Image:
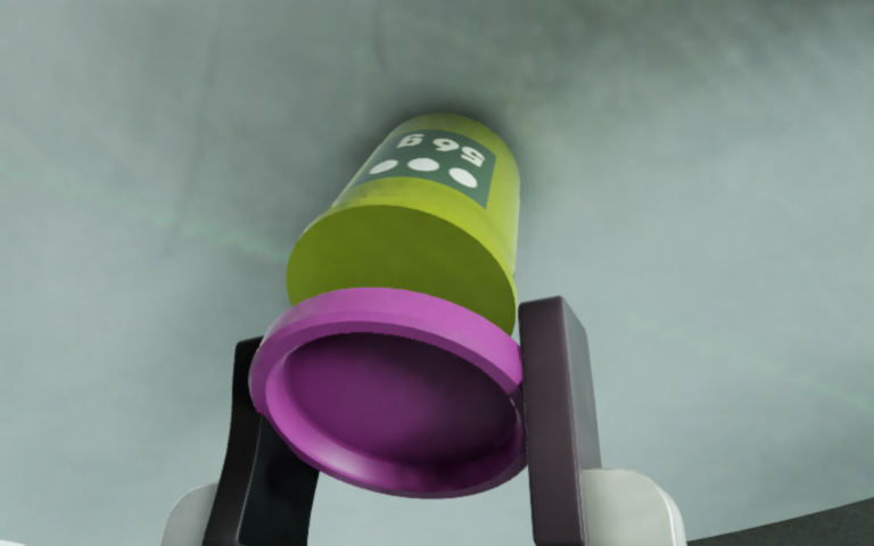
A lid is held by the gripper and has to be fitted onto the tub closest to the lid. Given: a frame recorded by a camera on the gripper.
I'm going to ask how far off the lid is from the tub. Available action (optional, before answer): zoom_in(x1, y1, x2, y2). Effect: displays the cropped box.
zoom_in(150, 36, 660, 546)
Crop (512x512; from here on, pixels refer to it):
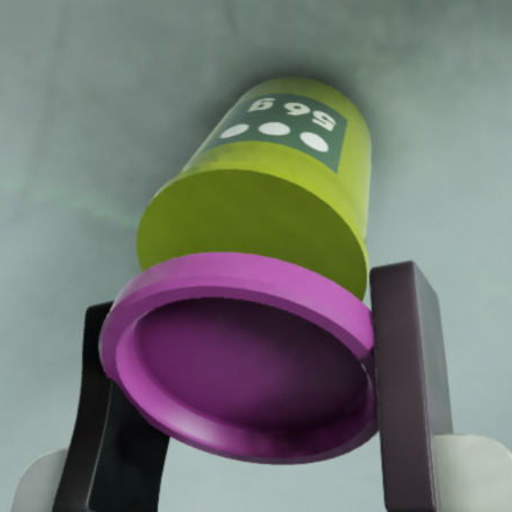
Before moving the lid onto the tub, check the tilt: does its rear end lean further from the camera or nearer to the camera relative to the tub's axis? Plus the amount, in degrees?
further, 4°
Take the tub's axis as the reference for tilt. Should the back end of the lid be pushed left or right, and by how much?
Left, 2°
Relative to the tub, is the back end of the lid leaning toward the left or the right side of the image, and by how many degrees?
Toward the right side, 2 degrees
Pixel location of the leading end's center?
[251, 356]
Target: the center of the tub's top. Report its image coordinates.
[249, 269]
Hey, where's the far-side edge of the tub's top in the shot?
[227, 345]
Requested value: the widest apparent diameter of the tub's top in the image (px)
237 px
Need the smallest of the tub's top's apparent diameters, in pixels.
174 px
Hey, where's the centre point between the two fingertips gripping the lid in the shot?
[261, 291]
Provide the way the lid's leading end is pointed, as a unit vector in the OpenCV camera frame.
[0.16, -0.67, 0.73]
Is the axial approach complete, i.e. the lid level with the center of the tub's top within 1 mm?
no
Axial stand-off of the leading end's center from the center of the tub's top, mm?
21.9 mm
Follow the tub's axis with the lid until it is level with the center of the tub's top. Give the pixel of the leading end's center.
[275, 274]
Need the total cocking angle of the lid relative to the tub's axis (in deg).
4°
